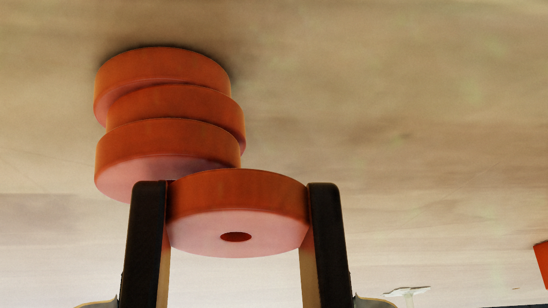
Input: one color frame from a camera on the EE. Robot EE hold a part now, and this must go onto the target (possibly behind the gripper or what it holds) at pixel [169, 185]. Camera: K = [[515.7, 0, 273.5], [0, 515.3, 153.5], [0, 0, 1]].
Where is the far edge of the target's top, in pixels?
[174, 208]
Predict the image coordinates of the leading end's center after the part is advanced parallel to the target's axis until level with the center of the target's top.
[236, 175]
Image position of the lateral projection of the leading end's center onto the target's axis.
[170, 207]
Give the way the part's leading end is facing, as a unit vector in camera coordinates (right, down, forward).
[-0.02, -0.89, 0.46]
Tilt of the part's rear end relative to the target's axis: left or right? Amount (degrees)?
4° left
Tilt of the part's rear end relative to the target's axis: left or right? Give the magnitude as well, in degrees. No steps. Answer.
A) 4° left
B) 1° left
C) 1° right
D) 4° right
A
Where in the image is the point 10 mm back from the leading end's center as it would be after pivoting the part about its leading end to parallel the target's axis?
[239, 237]
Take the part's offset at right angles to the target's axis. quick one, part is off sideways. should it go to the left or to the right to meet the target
to the left
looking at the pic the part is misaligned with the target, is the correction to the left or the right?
to the left
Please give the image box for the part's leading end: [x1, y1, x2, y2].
[161, 165, 312, 223]
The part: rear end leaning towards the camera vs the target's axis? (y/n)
yes
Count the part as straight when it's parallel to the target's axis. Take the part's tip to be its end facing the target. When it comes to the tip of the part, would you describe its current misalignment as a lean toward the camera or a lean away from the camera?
Away
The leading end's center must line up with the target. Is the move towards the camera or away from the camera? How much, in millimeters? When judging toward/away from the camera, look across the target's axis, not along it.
5 mm away
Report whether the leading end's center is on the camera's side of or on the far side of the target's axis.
camera's side
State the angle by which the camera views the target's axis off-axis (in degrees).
68
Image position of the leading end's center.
[237, 198]
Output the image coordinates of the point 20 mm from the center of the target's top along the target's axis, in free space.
[170, 262]
